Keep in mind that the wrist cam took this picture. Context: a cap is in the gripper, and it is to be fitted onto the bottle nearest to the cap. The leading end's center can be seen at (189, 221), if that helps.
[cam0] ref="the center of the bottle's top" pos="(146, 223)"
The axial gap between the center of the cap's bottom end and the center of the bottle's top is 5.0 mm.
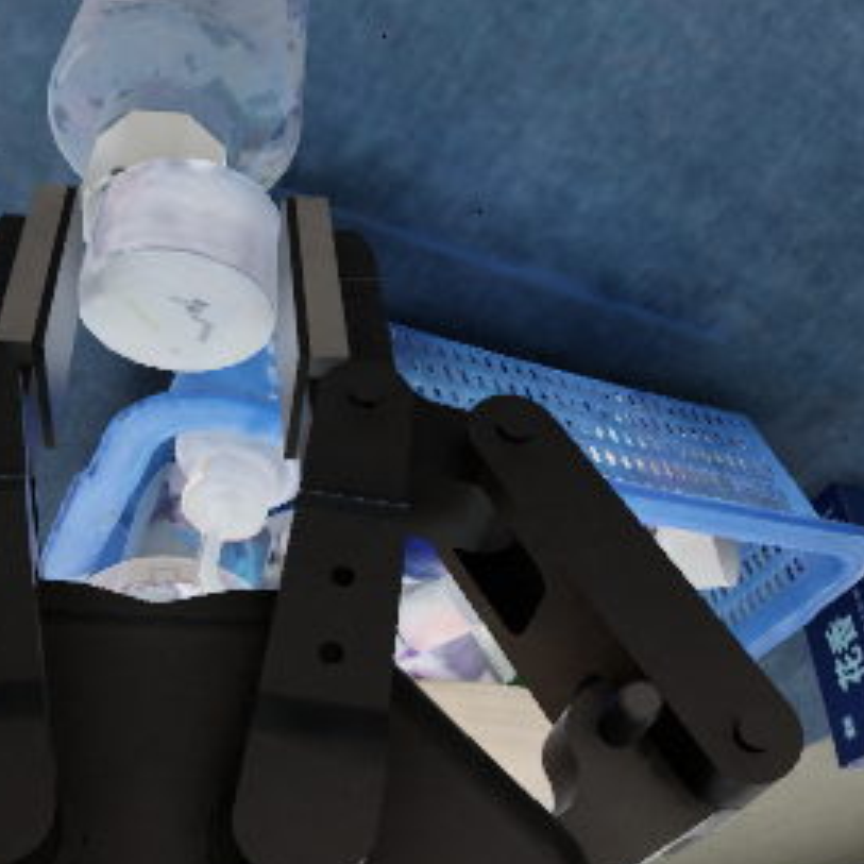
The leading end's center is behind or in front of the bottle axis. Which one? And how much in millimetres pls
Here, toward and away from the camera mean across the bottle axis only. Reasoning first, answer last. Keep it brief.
Leading end at (189, 221), bottle at (146, 223)
Gap along the axis ≈ 5.0 mm
Pushed straight on, it lands at (192, 203)
Its miss has a component of 29.3 px toward the viewer
Scale that way ≈ 4.1 px/mm
Offset = 29.3 / 4.1 = 7.1 mm
So: 7.1 mm in front
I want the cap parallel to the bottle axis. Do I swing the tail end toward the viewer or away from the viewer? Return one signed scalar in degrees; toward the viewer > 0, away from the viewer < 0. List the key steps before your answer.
If it were straight, the cap would be seen about 42° from end-on
It's seen about 48° from end-on
Its tail end leans 48 - 42 = 6° away from the viewer, so its leading end points toward the viewer
So: 6
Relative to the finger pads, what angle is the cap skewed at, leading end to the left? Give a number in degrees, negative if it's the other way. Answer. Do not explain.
-5
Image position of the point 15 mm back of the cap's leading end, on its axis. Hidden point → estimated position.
(179, 287)
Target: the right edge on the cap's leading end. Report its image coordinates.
(280, 238)
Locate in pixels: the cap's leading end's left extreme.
(98, 203)
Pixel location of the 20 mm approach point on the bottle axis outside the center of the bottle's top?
(129, 300)
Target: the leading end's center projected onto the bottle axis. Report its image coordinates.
(142, 241)
